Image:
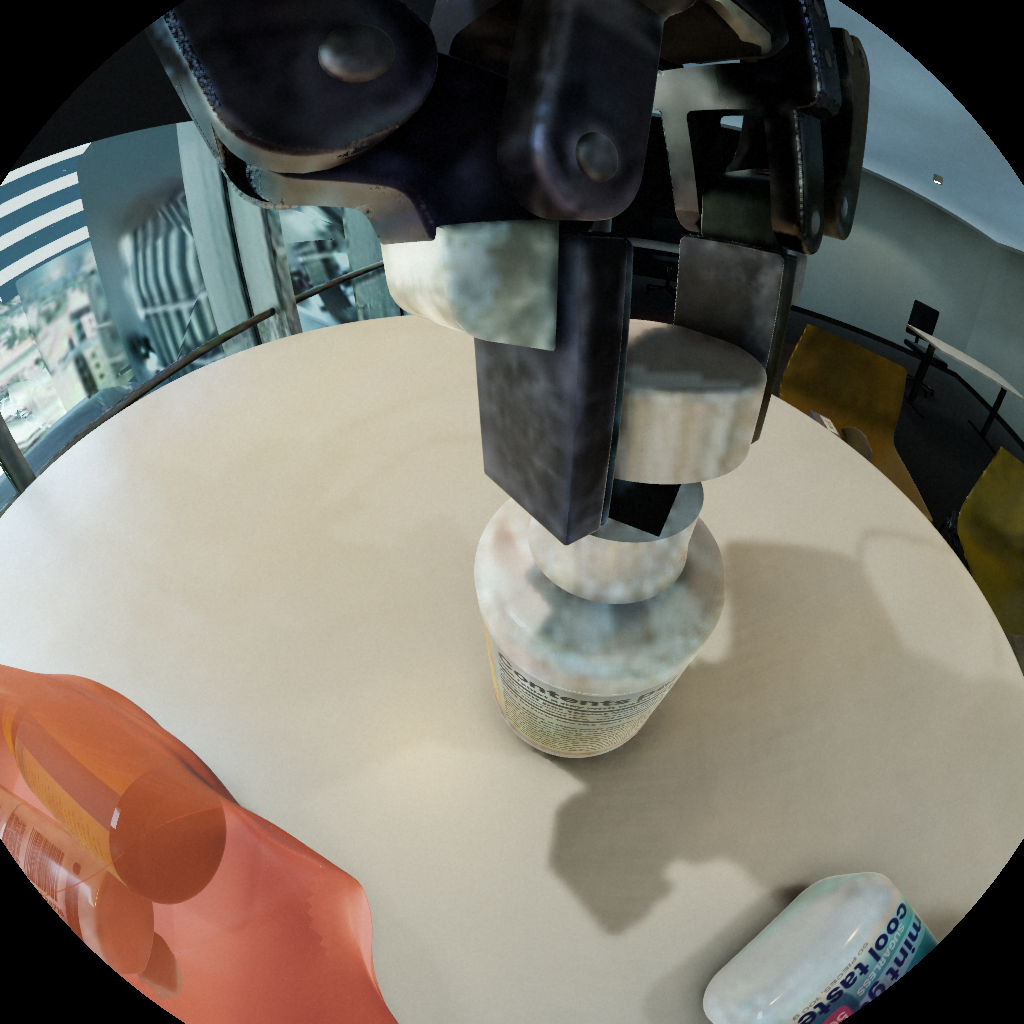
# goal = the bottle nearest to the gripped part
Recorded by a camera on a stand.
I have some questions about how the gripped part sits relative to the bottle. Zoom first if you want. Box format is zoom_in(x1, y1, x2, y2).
zoom_in(480, 270, 830, 620)
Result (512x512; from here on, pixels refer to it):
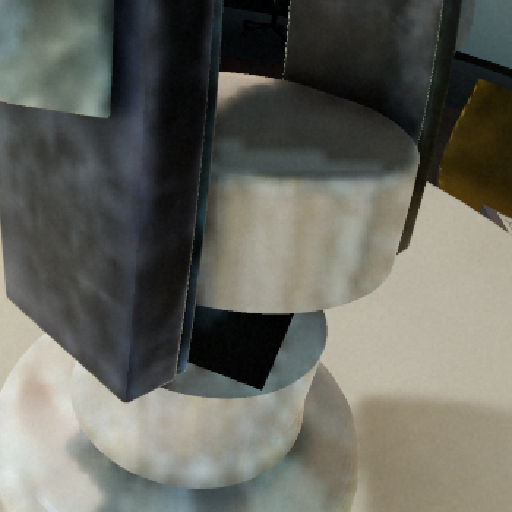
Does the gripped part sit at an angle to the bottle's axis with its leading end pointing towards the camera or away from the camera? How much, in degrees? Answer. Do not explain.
Towards, 4°
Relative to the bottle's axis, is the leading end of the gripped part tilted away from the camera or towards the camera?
Towards
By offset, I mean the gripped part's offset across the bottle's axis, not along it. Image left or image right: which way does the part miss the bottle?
Image right
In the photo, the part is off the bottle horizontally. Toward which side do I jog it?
The left side
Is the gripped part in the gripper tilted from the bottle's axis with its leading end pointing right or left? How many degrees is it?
Right, 2°
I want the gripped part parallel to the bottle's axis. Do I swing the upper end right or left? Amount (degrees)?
Right, 2°
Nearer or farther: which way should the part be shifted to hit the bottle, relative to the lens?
Nearer
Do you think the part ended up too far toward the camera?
No
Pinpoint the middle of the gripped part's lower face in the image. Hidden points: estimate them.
(230, 215)
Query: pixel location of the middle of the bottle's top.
(205, 303)
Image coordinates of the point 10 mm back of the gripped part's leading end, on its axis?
(239, 134)
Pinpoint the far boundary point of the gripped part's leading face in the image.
(238, 158)
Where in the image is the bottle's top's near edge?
(185, 396)
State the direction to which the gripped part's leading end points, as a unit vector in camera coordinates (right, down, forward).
[0.05, 0.77, 0.63]
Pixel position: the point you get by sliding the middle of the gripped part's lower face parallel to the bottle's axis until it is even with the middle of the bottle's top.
(218, 285)
